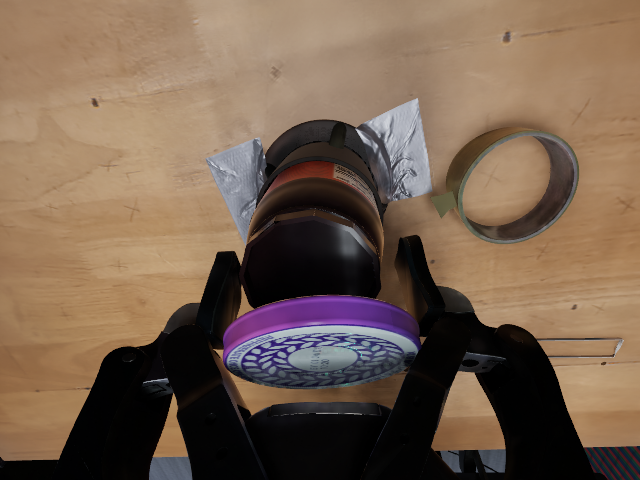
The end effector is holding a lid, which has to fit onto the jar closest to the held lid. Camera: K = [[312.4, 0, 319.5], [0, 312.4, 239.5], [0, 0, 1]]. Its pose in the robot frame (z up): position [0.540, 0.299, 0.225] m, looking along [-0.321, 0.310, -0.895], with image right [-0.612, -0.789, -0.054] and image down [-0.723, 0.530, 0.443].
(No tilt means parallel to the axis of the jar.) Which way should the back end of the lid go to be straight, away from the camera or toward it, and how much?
Toward the camera, 24 degrees.

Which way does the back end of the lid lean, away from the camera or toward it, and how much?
Away from the camera, 24 degrees.

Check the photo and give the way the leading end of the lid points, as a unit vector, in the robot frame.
[0.39, -0.18, -0.90]

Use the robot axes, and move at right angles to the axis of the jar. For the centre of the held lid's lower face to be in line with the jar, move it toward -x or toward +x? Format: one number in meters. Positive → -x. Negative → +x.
-0.0091

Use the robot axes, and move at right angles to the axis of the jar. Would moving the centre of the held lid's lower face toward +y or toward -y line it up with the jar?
+y

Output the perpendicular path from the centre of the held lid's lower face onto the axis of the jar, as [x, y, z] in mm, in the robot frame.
[9.1, 1.3, 0.0]

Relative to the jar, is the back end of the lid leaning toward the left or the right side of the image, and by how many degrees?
Toward the right side, 8 degrees

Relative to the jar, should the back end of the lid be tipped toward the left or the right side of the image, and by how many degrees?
Toward the left side, 8 degrees

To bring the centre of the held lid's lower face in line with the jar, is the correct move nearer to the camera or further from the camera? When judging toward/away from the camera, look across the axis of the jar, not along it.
Nearer

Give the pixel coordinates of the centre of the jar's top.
(309, 281)

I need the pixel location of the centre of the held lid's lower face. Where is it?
(321, 341)

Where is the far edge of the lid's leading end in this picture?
(312, 370)

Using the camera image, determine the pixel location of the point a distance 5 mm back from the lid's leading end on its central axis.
(322, 355)

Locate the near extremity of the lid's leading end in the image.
(337, 293)

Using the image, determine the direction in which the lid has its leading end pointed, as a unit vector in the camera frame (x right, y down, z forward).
[-0.05, -0.78, 0.63]

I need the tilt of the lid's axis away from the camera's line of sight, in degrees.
69

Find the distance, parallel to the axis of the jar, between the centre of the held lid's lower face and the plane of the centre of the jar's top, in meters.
0.0275 m

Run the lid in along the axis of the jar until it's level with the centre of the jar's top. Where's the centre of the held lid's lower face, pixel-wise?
(325, 294)
